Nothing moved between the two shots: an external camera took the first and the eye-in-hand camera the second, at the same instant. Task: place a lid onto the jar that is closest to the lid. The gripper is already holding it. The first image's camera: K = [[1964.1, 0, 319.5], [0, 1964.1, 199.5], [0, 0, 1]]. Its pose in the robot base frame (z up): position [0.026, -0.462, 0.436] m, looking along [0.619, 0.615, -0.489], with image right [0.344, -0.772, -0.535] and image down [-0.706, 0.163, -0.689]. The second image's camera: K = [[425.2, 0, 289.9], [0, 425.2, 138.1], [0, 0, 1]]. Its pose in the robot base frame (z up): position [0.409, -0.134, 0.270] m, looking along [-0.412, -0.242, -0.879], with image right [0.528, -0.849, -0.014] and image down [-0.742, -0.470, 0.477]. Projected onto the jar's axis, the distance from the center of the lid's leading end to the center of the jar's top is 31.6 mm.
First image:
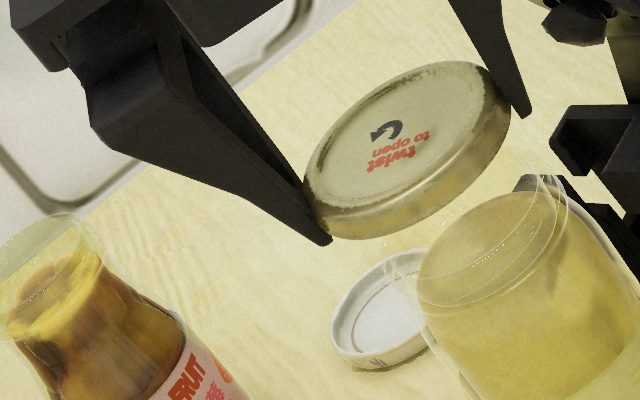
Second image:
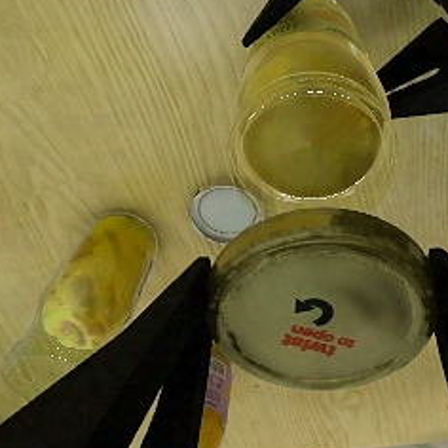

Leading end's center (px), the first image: (412, 158)
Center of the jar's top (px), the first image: (459, 212)
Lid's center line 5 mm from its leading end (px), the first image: (402, 144)
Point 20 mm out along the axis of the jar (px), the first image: (420, 158)
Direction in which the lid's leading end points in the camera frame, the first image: [0.53, 0.69, 0.49]
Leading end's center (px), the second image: (320, 295)
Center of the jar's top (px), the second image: (312, 167)
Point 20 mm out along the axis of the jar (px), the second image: (315, 210)
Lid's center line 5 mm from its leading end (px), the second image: (321, 312)
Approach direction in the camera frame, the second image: [0.01, -0.48, 0.88]
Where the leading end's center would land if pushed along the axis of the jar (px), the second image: (315, 215)
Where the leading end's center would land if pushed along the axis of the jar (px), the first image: (476, 245)

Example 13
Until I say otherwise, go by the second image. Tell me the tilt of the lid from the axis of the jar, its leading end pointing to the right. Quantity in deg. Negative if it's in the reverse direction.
0

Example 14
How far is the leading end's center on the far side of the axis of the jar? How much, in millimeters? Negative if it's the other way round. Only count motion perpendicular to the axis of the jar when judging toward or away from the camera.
+17.8
